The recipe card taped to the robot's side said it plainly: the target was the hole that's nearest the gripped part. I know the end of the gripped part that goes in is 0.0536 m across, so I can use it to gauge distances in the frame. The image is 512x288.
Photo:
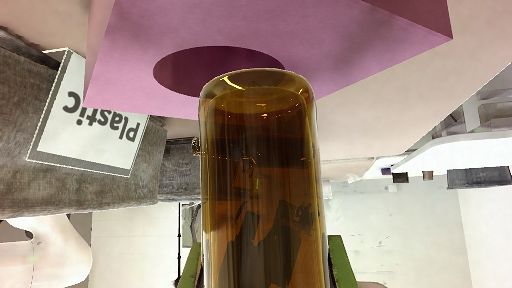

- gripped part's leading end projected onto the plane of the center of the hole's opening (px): [255, 80]

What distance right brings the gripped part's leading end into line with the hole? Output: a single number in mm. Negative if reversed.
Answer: -15.9

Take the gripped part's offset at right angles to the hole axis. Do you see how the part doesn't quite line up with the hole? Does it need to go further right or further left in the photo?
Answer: It needs to go further left.
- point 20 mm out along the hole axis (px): [221, 120]

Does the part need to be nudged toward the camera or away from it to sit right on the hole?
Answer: Toward it

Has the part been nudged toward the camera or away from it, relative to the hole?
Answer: Away from it
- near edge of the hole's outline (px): [215, 45]
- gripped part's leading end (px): [255, 87]

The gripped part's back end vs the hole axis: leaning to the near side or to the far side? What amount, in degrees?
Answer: 0°
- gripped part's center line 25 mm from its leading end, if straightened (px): [258, 140]
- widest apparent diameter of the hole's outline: 133 px
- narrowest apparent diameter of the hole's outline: 53 px
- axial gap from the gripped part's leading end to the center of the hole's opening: 3.2 mm
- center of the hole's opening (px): [220, 77]
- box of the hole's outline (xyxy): [152, 45, 285, 99]
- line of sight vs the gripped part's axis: 69°
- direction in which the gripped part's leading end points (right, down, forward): [-0.06, -0.98, 0.19]
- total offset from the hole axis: 16.7 mm
